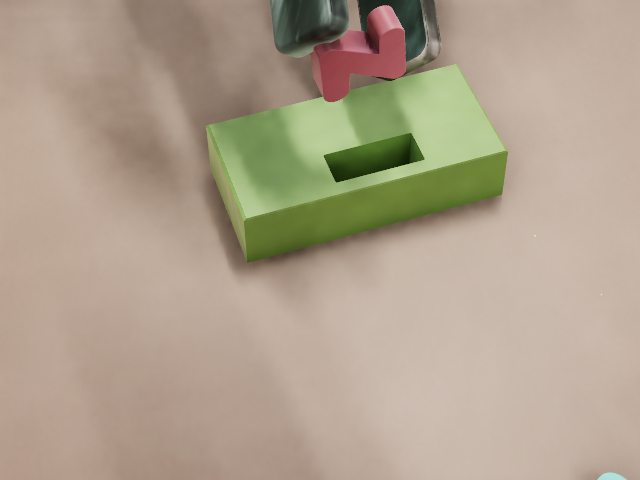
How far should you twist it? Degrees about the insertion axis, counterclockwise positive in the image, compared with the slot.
-3
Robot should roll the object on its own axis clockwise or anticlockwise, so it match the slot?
clockwise
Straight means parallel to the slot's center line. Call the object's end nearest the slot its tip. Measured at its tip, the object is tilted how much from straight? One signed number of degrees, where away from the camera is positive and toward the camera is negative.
+9°
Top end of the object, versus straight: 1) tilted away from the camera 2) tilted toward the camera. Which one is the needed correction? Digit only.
1
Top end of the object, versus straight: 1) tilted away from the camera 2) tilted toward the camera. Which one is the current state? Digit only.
2
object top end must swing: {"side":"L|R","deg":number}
{"side":"R","deg":3}
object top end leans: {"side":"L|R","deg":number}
{"side":"L","deg":3}
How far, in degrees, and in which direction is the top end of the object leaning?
3° to the left
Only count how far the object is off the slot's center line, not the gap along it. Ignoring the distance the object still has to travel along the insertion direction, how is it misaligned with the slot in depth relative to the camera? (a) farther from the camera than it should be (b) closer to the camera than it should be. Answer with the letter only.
a
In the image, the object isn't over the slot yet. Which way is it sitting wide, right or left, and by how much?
Left, 4.4 mm
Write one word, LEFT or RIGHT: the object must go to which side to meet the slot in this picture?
RIGHT
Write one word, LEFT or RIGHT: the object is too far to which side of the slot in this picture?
LEFT
